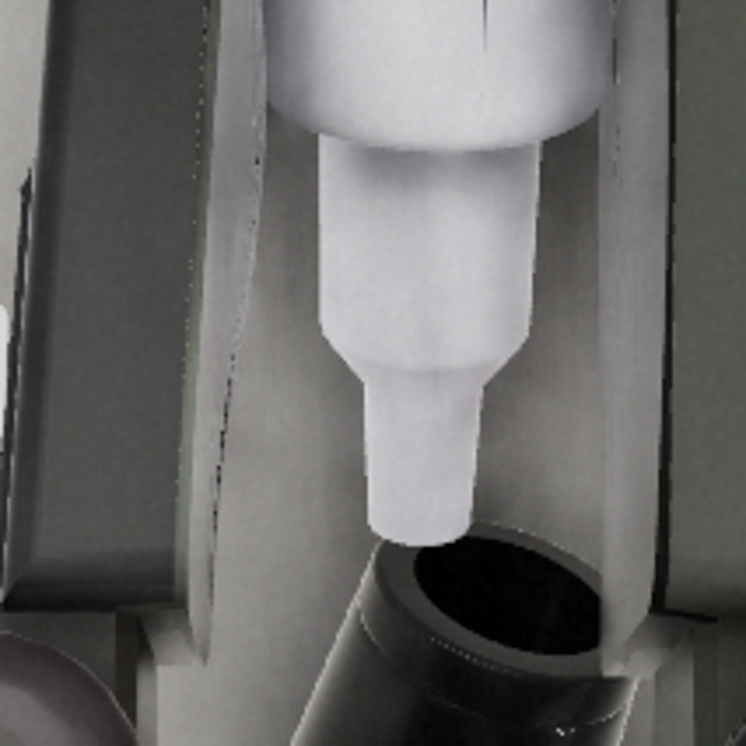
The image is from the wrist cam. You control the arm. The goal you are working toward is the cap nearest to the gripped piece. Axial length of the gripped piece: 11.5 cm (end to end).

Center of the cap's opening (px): (512, 594)
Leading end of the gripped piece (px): (418, 537)
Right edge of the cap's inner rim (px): (610, 630)
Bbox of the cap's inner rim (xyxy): [414, 536, 609, 655]
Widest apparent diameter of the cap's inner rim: 208 px
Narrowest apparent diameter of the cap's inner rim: 99 px
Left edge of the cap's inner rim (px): (415, 557)
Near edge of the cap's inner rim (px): (497, 643)
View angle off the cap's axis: 62 degrees
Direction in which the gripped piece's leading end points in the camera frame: [-0.02, 0.94, 0.33]
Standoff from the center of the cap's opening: 3.2 mm
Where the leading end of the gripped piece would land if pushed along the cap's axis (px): (400, 590)
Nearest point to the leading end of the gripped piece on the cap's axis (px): (530, 542)
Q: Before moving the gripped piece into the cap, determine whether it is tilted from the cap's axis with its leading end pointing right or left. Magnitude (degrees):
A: Right, 15 degrees
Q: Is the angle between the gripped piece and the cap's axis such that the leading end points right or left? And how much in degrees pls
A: Right, 15 degrees
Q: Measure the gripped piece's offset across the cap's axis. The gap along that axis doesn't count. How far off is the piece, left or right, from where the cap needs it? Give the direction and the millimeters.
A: 5.6 mm left
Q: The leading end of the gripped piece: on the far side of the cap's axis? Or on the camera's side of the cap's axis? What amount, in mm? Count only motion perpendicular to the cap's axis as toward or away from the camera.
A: Camera's side, 3.9 mm
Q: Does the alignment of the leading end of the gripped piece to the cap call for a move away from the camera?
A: Yes
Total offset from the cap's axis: 6.8 mm
